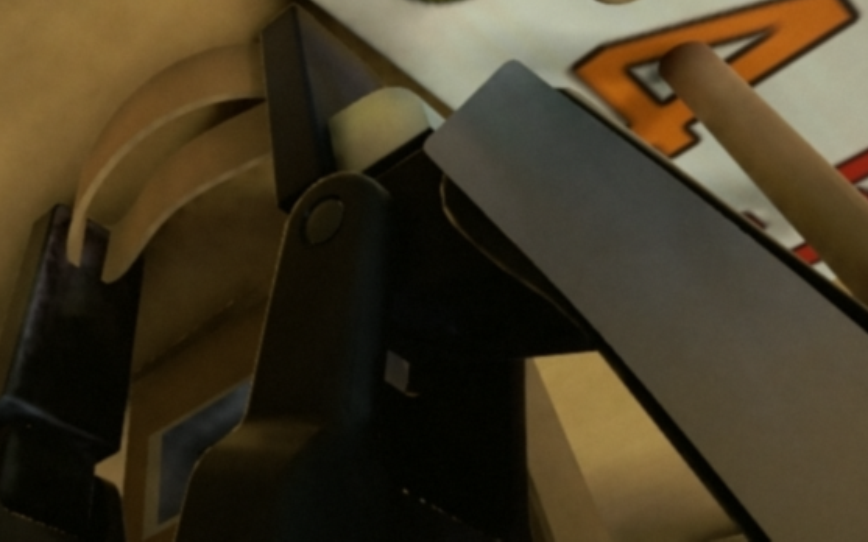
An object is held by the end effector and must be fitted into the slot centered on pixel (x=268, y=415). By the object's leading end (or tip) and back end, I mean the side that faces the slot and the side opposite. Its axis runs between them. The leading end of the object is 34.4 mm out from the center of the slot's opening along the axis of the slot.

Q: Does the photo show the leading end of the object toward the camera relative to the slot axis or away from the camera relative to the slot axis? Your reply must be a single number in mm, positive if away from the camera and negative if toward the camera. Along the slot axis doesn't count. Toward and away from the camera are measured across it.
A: -0.4

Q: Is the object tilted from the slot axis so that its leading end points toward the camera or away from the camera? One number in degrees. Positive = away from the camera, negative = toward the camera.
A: 0

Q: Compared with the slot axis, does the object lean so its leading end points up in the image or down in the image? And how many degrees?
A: 0°

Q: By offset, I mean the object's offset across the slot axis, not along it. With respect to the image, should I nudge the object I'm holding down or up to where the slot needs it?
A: down

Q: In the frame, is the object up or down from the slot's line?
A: It's up from the line in the frame.

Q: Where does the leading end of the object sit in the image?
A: (209, 183)

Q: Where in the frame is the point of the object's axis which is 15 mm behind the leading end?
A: (142, 138)

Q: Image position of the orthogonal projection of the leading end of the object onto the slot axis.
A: (119, 337)

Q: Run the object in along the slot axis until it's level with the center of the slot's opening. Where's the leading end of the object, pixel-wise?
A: (340, 273)
